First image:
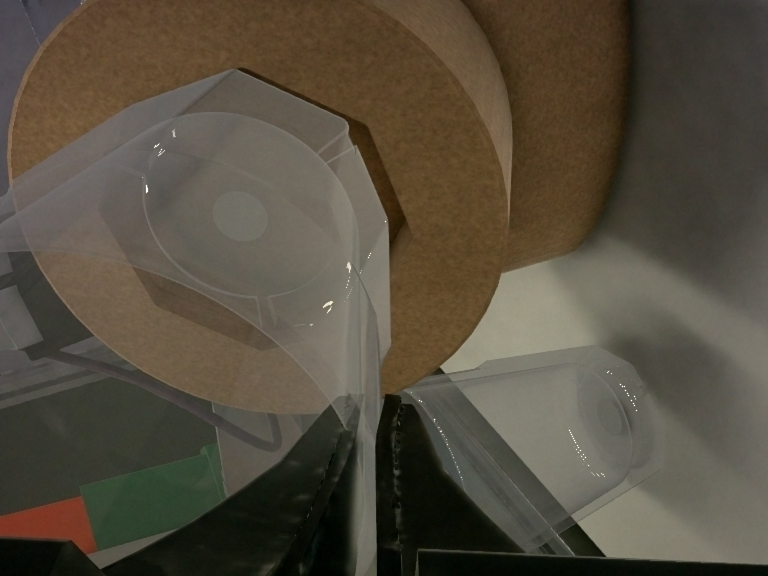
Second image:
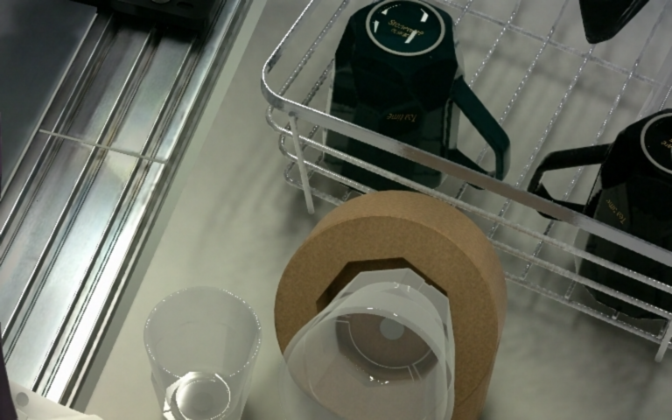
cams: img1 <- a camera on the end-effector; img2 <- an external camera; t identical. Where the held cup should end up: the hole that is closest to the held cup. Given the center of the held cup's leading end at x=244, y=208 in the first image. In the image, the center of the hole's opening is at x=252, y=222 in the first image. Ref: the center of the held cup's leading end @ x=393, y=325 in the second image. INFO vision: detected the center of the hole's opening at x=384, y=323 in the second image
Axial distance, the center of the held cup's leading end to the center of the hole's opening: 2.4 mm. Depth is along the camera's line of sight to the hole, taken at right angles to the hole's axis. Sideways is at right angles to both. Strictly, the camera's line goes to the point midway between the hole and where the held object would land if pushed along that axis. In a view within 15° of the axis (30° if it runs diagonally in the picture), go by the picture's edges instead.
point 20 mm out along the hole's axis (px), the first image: x=229, y=268
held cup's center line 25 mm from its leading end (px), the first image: x=214, y=264
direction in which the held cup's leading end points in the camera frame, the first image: [0.11, -0.53, 0.84]
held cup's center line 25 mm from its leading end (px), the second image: x=385, y=343
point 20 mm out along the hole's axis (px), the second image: x=377, y=336
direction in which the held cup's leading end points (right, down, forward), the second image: [0.18, -0.29, 0.94]
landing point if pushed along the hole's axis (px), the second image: x=393, y=324
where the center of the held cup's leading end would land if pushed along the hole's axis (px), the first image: x=246, y=204
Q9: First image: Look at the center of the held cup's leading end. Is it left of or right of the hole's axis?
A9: left
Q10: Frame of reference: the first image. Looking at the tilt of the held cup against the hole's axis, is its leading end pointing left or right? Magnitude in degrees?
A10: 1 degree left
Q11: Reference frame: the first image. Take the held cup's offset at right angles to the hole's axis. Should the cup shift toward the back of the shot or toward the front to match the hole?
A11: Toward the back
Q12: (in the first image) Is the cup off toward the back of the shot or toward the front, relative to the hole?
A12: Toward the front
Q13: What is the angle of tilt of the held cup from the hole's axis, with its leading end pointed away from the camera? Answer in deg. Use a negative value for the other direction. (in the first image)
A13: 1
